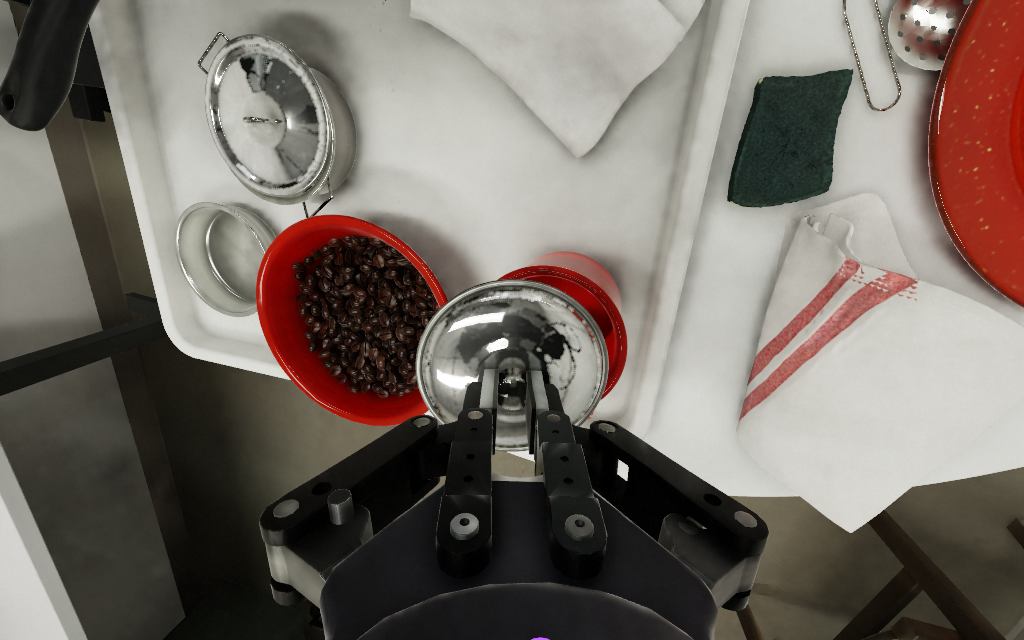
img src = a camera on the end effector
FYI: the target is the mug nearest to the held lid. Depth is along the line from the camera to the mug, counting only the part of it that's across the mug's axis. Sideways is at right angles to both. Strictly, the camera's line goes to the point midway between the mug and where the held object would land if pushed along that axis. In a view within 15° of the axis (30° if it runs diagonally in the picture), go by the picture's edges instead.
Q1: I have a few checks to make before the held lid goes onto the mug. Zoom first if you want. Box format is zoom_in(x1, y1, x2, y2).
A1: zoom_in(360, 180, 700, 520)
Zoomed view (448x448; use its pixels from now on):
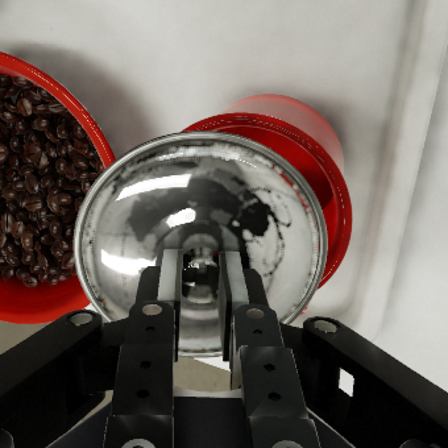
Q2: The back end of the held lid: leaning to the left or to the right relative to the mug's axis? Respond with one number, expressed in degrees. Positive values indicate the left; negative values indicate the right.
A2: -15
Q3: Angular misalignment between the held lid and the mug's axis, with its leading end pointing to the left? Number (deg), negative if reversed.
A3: 15
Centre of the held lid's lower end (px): (201, 251)
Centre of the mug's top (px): (241, 220)
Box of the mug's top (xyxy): [143, 117, 350, 310]
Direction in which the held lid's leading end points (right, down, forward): [-0.01, -0.35, 0.94]
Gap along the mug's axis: 34.0 mm
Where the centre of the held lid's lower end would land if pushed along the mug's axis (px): (221, 216)
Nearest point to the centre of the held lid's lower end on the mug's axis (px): (224, 256)
